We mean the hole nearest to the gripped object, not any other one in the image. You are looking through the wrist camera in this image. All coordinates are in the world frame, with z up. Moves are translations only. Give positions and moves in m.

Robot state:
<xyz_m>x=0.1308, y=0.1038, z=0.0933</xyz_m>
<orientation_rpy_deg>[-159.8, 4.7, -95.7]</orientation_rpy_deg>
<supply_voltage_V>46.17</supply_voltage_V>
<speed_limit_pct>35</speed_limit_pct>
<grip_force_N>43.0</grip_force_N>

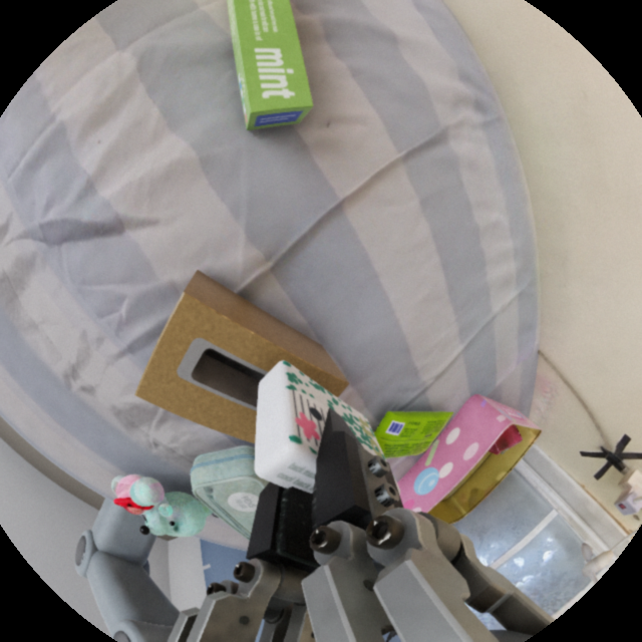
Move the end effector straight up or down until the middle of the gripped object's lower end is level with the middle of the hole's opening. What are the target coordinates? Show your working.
Now at x=0.1308, y=0.1038, z=0.0933
Move by x=0.0000, y=0.0000, z=-0.0215
x: 0.1308 + 0.0000 = 0.1308
y: 0.1038 + 0.0000 = 0.1038
z: 0.0933 - 0.0215 = 0.0718
=> x=0.1308, y=0.1038, z=0.0718

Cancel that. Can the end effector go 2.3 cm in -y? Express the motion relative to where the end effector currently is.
x=0.0000, y=-0.0230, z=0.0000
